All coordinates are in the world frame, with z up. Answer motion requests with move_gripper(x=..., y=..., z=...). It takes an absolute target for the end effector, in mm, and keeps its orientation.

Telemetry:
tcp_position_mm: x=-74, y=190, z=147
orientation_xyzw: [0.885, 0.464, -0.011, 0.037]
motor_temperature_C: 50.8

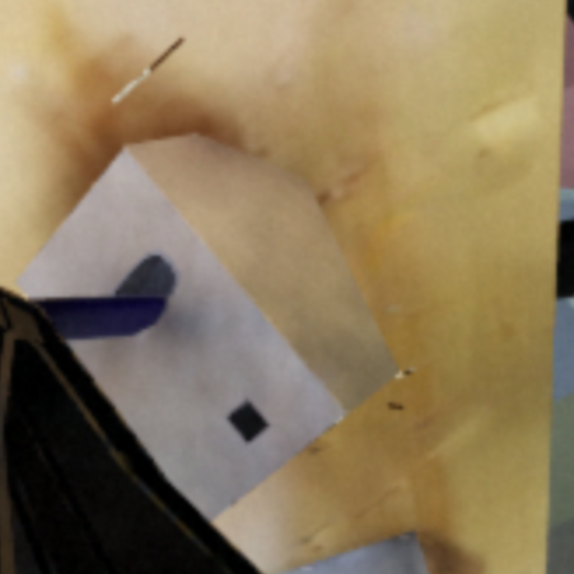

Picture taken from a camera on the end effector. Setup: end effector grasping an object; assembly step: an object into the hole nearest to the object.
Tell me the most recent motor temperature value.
50.8 C
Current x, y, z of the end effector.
x=-74, y=190, z=147
